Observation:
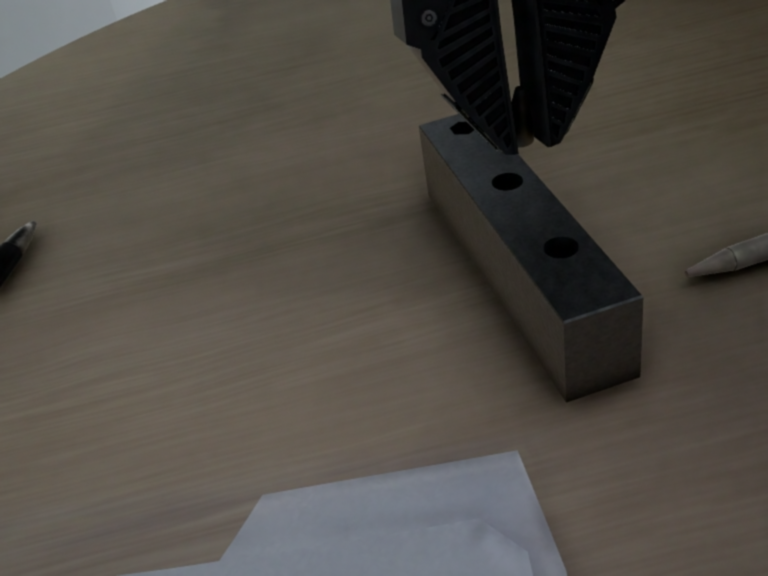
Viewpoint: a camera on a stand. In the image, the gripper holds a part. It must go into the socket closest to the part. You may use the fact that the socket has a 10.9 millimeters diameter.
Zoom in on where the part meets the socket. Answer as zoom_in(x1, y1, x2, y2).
zoom_in(430, 30, 590, 190)
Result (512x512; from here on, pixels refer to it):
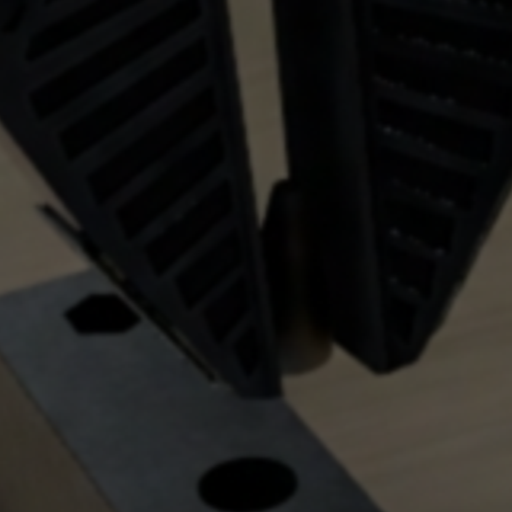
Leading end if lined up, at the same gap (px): (238, 362)
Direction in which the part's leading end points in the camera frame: [0.12, 0.71, 0.69]
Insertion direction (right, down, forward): [0.15, 0.76, 0.63]
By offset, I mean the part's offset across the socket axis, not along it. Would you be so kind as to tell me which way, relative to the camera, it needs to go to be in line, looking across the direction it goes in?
Toward the camera
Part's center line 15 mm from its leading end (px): (286, 228)
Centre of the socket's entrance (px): (247, 485)
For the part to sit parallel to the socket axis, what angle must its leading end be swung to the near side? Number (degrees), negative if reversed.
+4.5
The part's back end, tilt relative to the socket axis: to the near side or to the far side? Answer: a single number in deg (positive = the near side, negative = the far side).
+4.5
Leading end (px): (288, 349)
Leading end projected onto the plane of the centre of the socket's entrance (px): (296, 472)
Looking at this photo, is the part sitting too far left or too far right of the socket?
It's sitting too far right.
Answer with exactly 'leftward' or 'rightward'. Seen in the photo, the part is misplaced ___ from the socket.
rightward
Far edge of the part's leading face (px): (286, 324)
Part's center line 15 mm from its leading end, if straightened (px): (280, 222)
